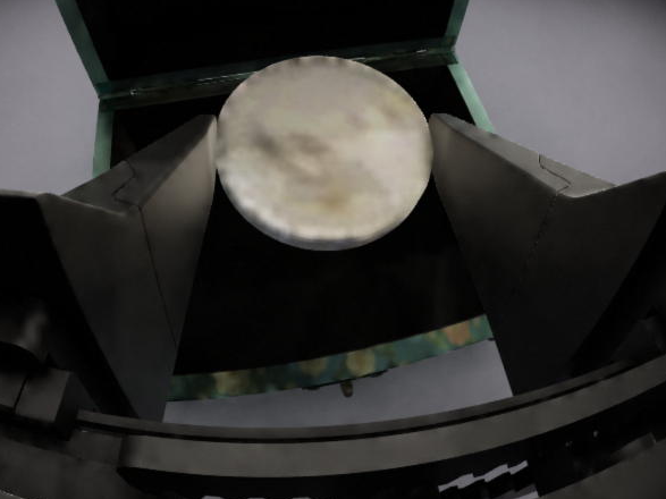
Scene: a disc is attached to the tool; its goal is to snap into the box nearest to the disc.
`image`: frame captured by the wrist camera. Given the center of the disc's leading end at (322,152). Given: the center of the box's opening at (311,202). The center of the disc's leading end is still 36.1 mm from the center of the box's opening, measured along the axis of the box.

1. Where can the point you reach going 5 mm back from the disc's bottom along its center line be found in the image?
(324,142)
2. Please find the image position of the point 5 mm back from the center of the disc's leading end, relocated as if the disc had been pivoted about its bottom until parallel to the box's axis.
(324,143)
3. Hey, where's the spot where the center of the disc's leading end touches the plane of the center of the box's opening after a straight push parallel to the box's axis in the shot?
(316,205)
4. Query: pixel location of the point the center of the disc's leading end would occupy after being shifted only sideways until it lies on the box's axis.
(316,149)
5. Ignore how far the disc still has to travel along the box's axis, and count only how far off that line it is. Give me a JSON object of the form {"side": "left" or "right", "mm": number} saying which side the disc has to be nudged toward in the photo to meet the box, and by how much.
{"side": "left", "mm": 1.8}
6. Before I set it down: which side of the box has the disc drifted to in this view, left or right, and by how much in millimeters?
Right, 1.8 millimeters
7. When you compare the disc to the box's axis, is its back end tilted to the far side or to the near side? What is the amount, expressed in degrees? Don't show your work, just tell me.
Far side, 3°
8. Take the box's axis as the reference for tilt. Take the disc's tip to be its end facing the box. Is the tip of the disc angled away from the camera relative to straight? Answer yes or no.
no
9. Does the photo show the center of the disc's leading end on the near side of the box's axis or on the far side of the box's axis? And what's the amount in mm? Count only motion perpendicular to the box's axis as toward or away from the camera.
Near side, 0.7 mm
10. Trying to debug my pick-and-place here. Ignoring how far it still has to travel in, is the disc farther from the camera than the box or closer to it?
Closer
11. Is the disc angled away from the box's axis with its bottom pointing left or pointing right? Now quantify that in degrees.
Left, 2°
